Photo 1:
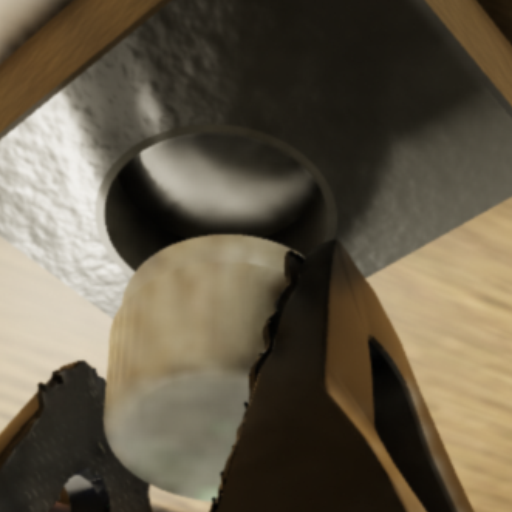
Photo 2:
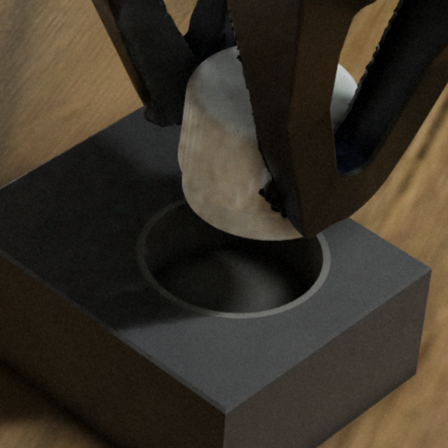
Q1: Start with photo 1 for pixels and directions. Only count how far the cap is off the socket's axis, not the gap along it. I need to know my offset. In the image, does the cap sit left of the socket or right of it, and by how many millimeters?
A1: Right of it, 2.6 mm
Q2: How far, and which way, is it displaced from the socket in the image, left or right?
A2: 2.6 mm right
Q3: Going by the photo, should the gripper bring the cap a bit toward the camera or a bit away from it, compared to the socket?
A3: A bit toward the camera, 4.9 mm.
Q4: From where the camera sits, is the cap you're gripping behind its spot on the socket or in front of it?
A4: Behind
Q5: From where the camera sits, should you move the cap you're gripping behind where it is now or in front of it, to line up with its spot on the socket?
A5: In front
